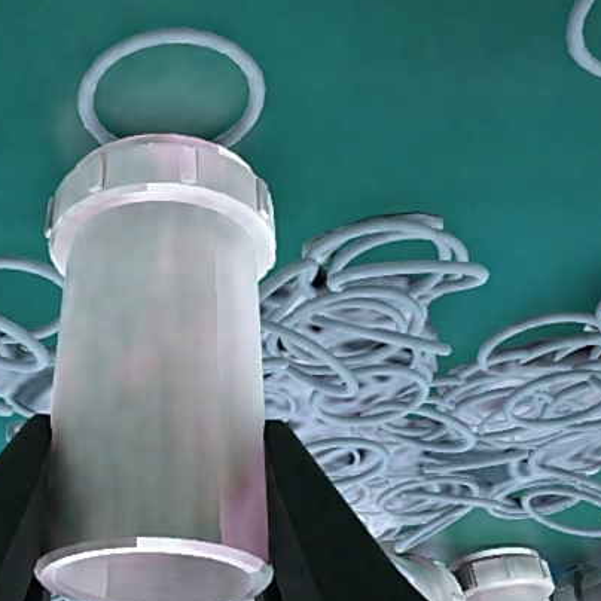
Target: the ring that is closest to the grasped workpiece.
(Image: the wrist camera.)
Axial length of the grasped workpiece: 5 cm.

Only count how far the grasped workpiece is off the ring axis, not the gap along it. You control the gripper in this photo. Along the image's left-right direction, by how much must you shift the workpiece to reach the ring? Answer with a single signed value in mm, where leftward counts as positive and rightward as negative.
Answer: -2 mm

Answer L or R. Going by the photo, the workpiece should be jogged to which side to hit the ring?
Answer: R

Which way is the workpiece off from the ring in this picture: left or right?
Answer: left

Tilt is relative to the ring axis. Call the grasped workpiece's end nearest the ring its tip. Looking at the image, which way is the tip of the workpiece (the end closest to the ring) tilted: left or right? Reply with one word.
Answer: right

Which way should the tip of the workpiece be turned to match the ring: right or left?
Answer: Left

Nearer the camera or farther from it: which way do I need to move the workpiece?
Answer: Nearer the camera.

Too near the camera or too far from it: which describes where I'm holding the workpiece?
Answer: Too far from it.
